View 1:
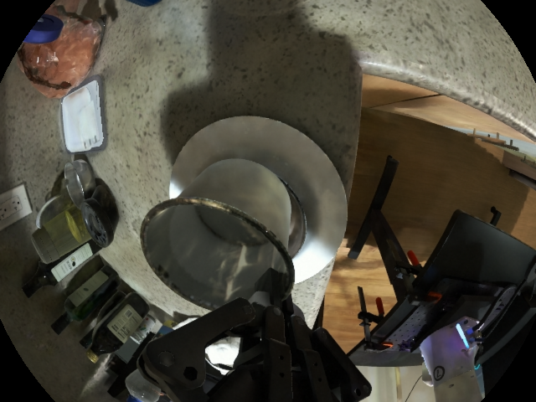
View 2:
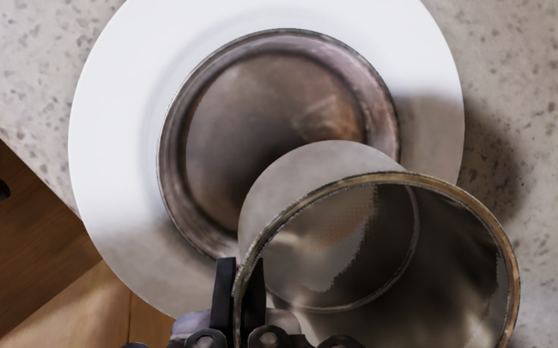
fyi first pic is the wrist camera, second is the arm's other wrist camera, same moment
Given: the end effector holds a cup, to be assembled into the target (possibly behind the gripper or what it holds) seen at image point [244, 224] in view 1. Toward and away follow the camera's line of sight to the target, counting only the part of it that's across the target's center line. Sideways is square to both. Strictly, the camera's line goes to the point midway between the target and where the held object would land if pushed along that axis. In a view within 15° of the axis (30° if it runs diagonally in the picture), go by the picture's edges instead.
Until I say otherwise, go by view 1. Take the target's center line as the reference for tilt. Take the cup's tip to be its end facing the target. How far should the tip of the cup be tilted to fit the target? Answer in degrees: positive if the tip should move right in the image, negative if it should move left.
+9°
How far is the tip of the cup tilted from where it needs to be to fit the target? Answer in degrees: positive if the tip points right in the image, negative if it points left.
-9°
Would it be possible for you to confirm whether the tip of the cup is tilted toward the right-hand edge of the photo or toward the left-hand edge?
It is tilted toward the left-hand edge.
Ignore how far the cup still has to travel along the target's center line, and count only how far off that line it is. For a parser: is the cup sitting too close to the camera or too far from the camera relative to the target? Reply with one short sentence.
It is too close to the camera.
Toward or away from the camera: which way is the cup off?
Toward the camera
